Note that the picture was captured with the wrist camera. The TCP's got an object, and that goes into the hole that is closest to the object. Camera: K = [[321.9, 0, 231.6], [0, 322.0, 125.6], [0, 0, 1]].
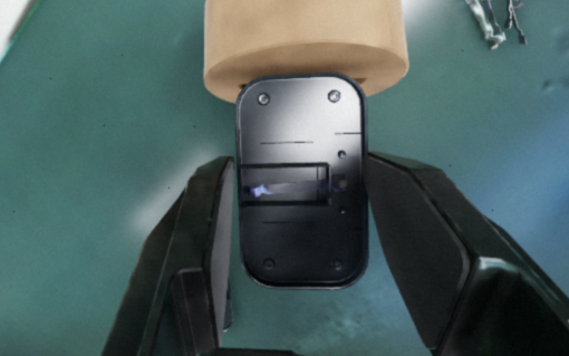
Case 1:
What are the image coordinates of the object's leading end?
(298, 74)
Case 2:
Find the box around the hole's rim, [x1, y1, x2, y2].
[238, 77, 367, 90]
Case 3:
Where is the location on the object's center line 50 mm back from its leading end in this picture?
(302, 229)
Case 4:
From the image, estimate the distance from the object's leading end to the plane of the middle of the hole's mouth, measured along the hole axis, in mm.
1.8 mm
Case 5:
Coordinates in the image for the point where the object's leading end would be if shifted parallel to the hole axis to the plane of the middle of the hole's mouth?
(297, 68)
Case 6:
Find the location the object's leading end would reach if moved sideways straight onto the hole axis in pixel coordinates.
(300, 89)
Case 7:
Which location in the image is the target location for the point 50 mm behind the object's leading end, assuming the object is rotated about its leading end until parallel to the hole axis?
(306, 242)
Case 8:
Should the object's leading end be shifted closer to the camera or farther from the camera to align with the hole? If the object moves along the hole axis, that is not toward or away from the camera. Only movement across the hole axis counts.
farther
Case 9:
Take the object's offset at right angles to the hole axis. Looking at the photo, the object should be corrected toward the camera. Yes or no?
No
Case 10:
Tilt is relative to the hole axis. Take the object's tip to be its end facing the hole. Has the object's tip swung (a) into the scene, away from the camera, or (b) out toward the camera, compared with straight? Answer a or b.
b
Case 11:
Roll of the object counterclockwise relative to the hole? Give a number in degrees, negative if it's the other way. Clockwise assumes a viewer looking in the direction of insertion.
-3
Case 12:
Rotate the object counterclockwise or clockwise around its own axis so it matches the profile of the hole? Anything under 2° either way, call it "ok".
counterclockwise
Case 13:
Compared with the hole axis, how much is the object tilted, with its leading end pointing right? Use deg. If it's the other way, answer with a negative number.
1
